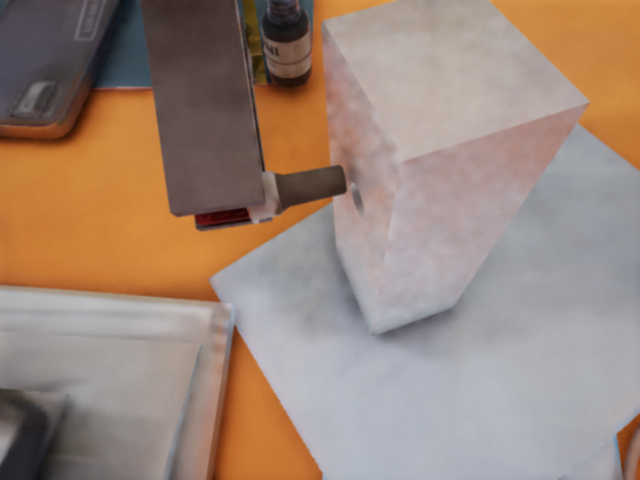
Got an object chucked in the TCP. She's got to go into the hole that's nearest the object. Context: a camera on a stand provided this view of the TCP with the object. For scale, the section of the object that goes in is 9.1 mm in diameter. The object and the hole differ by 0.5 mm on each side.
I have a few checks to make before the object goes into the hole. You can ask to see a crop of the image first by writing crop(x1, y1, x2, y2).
crop(250, 100, 380, 230)
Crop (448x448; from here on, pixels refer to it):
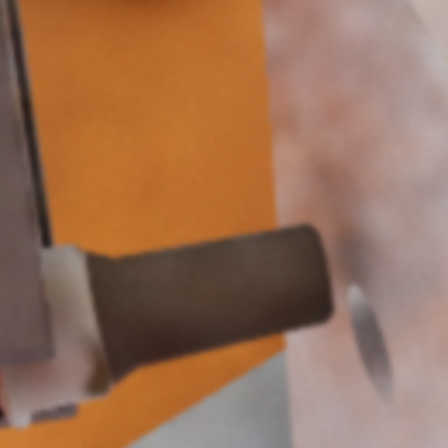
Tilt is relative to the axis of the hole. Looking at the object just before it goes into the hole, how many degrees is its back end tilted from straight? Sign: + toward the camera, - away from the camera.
-6°
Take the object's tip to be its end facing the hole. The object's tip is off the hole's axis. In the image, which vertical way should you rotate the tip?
Up
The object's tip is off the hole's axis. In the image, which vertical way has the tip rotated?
Down
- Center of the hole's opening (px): (370, 344)
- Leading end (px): (324, 272)
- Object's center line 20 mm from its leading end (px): (85, 321)
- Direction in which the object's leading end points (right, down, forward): [0.98, -0.20, 0.01]
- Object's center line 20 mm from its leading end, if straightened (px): (90, 345)
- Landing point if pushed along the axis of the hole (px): (343, 266)
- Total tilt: 8°
